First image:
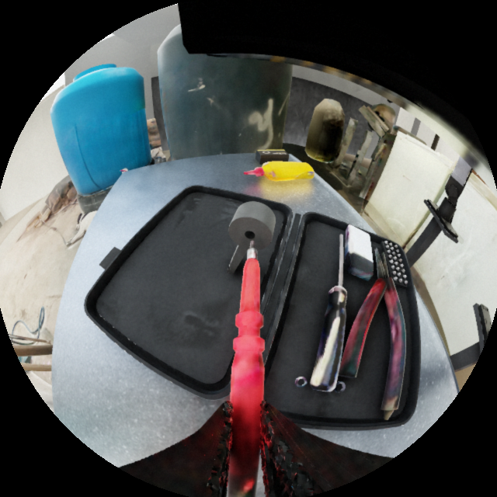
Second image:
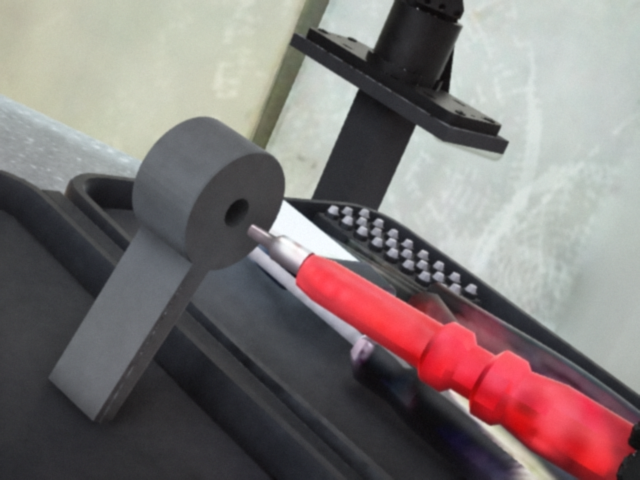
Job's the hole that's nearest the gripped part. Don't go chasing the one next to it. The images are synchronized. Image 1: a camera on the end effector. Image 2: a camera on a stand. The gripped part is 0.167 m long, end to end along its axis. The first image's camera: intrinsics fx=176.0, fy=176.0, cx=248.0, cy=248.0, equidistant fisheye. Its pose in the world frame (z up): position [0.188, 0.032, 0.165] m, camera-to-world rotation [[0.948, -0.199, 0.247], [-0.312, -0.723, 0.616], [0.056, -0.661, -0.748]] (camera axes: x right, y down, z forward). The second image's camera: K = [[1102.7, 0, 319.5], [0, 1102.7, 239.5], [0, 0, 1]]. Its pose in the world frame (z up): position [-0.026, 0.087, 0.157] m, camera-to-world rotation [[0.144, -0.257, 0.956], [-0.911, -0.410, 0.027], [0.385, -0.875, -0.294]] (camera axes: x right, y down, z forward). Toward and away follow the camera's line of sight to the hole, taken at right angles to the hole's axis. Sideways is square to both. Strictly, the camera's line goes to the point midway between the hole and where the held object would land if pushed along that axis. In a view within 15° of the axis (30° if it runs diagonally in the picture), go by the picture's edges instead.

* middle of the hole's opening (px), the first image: (249, 235)
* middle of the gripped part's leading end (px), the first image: (252, 241)
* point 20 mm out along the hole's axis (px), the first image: (242, 256)
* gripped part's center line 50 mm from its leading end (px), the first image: (250, 309)
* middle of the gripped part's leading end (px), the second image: (250, 229)
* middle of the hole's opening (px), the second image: (236, 212)
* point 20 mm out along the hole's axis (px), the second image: (295, 254)
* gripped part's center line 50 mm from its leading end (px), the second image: (427, 336)
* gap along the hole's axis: 3.5 mm
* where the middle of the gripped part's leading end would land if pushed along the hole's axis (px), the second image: (241, 222)
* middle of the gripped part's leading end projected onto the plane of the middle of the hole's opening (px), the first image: (253, 238)
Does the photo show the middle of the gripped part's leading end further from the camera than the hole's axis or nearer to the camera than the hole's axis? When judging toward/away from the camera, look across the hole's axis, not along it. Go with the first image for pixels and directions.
further
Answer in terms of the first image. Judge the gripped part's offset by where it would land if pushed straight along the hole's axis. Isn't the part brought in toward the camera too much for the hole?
No
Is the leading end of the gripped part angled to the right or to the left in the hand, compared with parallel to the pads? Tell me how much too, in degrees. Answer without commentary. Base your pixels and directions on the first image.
right, 1°
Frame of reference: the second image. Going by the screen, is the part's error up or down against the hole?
The error is down on the screen.
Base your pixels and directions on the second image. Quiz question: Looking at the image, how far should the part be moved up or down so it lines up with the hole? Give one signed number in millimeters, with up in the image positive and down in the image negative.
+1.3 mm
